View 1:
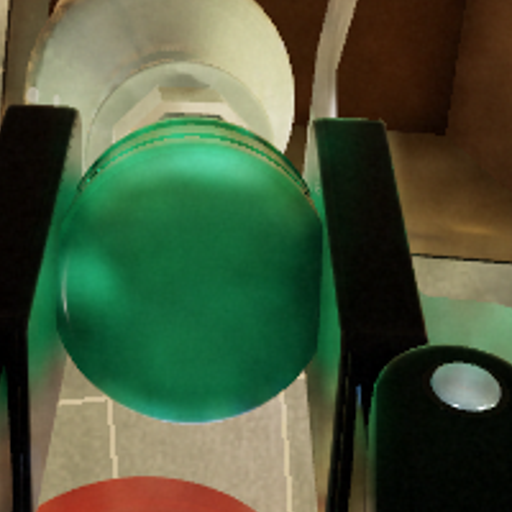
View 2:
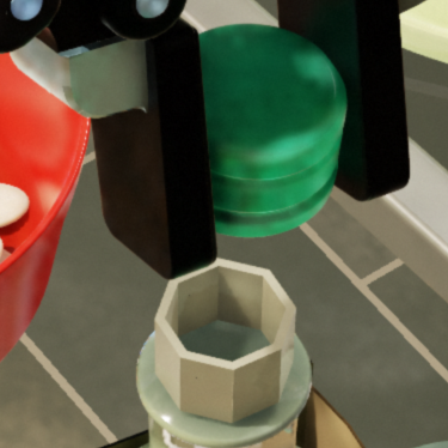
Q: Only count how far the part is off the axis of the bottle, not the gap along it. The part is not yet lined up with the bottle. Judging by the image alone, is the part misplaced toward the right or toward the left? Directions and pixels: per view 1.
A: Toward the left

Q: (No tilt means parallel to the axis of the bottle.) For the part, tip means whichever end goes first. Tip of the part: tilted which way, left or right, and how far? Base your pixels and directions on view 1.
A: 5° to the right

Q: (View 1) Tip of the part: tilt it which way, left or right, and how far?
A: 5° to the left
